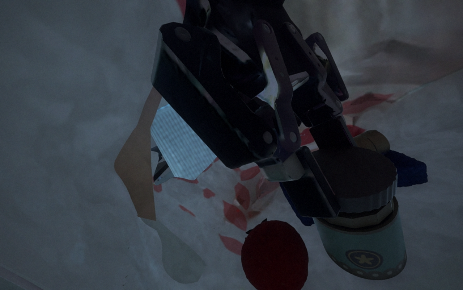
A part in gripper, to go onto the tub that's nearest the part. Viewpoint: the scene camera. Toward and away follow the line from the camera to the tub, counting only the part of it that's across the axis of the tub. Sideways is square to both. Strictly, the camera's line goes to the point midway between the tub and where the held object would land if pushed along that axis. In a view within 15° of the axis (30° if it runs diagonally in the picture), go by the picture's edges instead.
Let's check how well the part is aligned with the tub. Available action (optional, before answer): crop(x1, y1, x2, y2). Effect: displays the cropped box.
crop(270, 90, 430, 250)
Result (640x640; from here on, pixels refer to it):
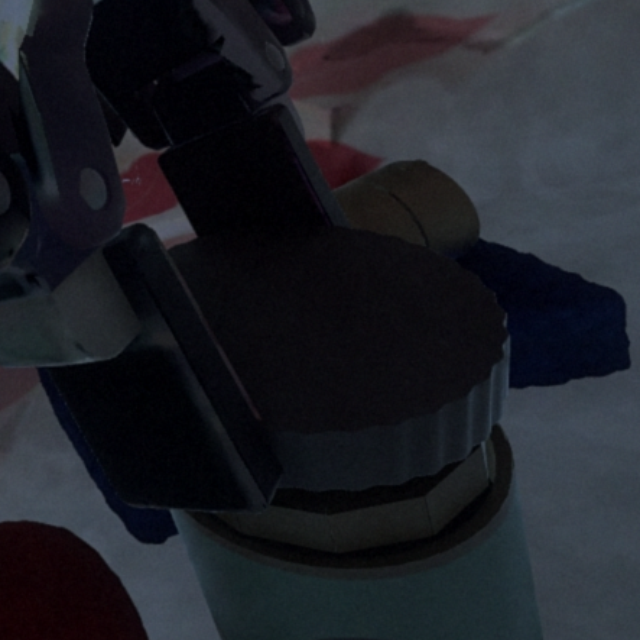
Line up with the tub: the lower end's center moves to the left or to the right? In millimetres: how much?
Right, 0.4 mm
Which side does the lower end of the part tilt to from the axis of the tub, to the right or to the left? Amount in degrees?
Left, 5°
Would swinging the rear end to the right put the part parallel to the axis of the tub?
No
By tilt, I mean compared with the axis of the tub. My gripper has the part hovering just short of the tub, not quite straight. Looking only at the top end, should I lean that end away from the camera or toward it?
Away from the camera.
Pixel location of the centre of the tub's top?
(294, 400)
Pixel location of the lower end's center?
(280, 360)
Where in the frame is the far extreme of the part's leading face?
(255, 271)
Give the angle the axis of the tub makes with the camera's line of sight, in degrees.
48°
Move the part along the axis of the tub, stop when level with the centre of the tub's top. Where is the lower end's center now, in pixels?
(291, 398)
